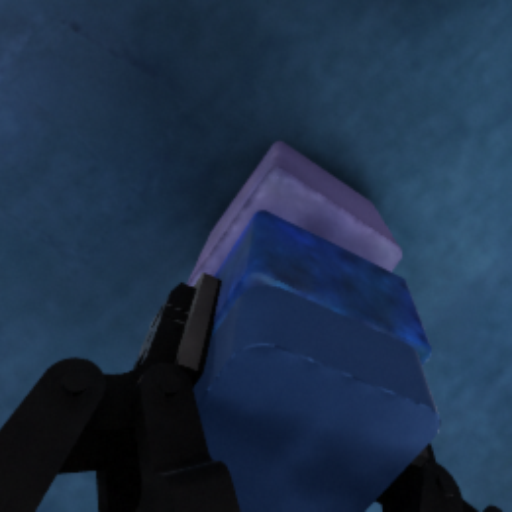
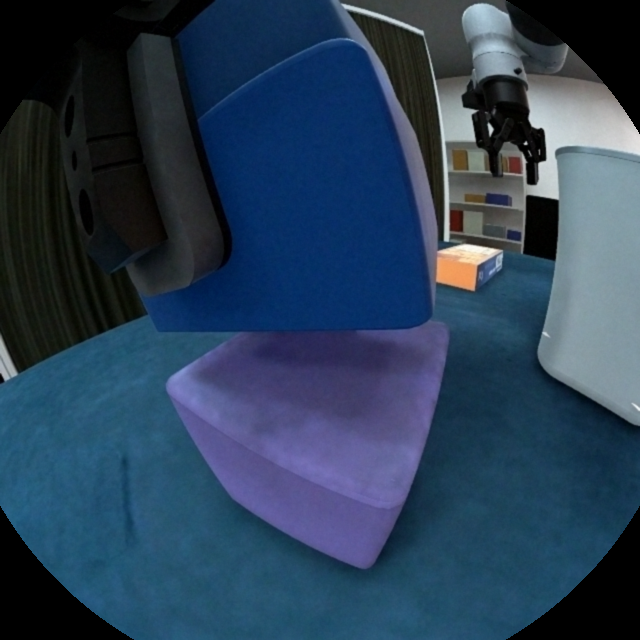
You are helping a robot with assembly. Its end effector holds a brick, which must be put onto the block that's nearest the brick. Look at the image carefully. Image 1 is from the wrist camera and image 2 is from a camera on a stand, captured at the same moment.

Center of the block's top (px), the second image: x=319, y=350
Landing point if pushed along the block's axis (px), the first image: x=291, y=277
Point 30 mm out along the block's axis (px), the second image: x=309, y=246
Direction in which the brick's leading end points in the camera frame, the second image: [0.27, 0.87, 0.41]

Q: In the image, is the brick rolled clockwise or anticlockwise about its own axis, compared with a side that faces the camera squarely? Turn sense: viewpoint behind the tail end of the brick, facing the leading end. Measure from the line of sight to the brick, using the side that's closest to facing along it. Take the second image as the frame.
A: Clockwise

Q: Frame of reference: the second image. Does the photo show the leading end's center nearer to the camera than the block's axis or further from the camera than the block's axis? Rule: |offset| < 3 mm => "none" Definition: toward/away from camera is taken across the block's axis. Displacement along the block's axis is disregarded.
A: none
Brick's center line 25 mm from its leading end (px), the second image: x=281, y=174
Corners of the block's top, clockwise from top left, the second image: x=162, y=378, x=292, y=298, x=449, y=321, x=398, y=499
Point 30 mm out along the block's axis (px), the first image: x=295, y=317
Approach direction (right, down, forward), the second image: [0.08, 0.91, 0.42]
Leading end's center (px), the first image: x=292, y=309
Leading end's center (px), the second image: x=310, y=267
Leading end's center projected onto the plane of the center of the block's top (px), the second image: x=318, y=348

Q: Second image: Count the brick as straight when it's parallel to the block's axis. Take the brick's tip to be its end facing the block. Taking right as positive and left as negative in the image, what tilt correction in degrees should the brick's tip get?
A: -11°

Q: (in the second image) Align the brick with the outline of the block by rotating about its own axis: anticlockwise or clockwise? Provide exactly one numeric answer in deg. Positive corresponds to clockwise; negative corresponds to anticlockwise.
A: +4

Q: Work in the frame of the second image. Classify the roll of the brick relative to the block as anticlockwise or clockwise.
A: Anticlockwise
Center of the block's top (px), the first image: x=294, y=277
